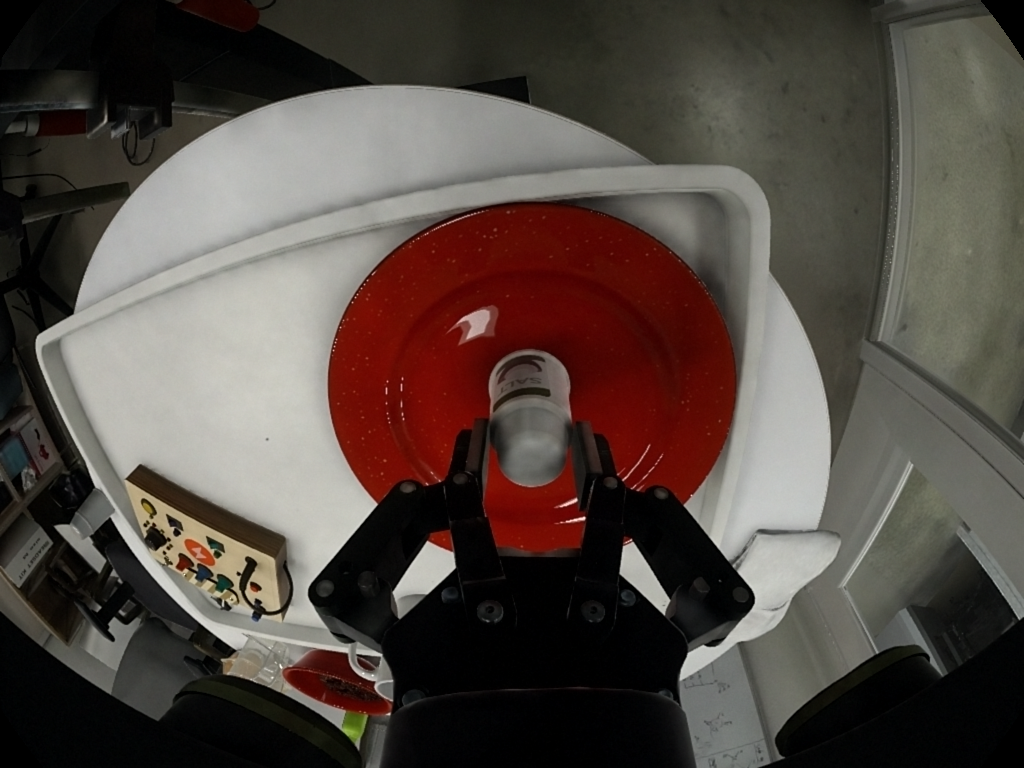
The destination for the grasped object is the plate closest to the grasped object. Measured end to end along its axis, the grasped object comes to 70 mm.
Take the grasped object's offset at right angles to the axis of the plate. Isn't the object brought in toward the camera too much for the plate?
Yes
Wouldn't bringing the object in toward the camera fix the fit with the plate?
No
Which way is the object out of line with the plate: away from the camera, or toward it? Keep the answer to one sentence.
It is out of line toward the camera.
